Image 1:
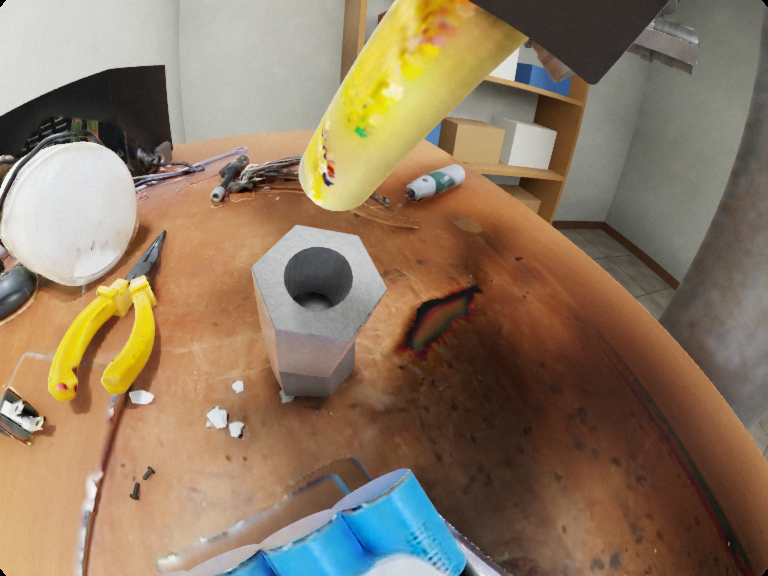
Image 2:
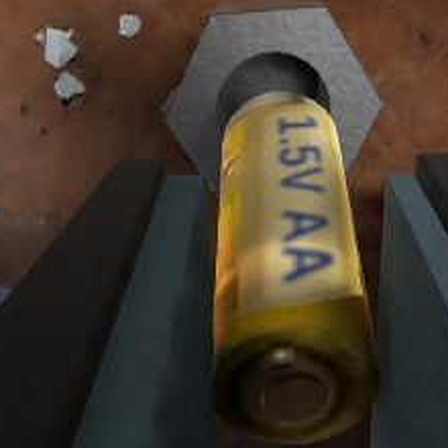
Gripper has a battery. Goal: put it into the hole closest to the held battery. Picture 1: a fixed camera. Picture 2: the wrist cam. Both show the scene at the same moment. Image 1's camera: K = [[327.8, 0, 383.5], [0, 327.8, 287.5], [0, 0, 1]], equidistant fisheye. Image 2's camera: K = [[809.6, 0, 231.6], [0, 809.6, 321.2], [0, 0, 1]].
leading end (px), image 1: (336, 179)
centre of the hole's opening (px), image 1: (320, 277)
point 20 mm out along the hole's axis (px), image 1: (331, 230)
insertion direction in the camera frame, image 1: [-0.28, 0.45, 0.85]
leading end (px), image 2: (280, 143)
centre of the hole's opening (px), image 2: (273, 112)
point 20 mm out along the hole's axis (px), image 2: (276, 136)
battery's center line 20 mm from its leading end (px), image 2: (285, 231)
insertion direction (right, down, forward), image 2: [0.02, -0.40, 0.91]
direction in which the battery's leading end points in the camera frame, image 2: [0.02, -0.64, 0.77]
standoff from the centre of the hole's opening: 33.3 mm
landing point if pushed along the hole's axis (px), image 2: (273, 101)
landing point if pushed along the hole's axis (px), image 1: (315, 273)
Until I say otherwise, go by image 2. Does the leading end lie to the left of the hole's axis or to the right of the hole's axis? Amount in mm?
0.1 mm right
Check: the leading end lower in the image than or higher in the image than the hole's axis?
higher
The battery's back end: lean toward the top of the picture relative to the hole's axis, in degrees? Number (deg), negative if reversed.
-16
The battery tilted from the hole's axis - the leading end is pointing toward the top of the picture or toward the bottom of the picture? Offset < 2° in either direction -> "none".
up
